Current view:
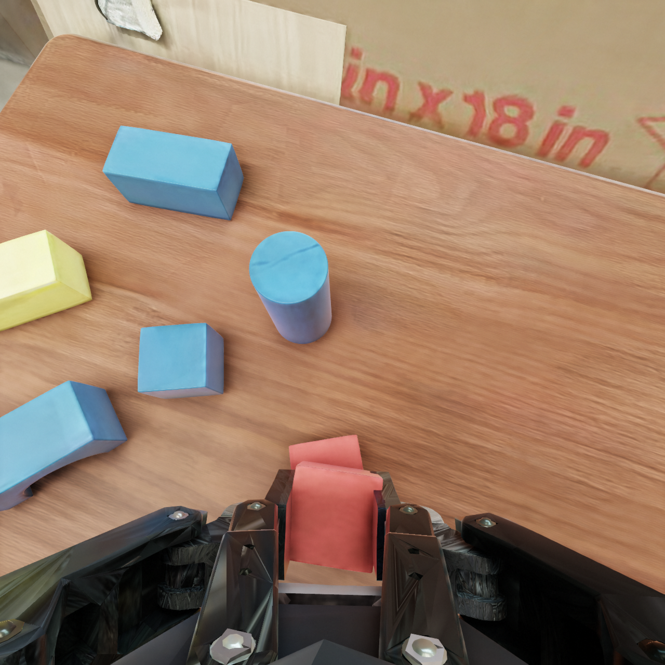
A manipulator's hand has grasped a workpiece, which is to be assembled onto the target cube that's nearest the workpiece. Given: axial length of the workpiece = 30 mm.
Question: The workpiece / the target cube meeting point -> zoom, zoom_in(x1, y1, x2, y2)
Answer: zoom_in(250, 370, 490, 610)
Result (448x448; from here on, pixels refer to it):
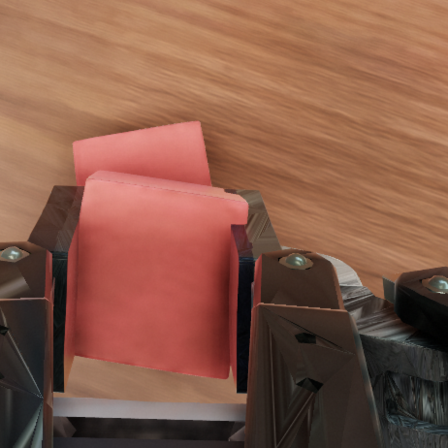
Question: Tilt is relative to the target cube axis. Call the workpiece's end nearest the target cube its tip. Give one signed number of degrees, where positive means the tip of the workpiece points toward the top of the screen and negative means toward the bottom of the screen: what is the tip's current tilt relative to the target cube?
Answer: 2
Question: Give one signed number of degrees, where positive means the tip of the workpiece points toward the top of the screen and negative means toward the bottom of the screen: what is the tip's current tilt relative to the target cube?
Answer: 2
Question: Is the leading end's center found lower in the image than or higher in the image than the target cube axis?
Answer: Lower
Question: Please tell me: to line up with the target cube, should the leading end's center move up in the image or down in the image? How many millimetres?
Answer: 10 mm up
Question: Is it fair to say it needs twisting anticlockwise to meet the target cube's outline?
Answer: Yes
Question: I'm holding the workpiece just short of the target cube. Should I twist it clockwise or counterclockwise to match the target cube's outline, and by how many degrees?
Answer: Counterclockwise, 18 degrees.
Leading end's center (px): [155, 250]
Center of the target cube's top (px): [146, 201]
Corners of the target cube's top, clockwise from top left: [69, 140], [201, 119], [225, 264], [88, 287]
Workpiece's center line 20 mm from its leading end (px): [155, 268]
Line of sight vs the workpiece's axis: 9°
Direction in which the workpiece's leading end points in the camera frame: [0.01, 0.24, 0.97]
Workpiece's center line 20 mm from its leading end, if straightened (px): [154, 264]
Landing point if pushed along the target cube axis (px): [155, 249]
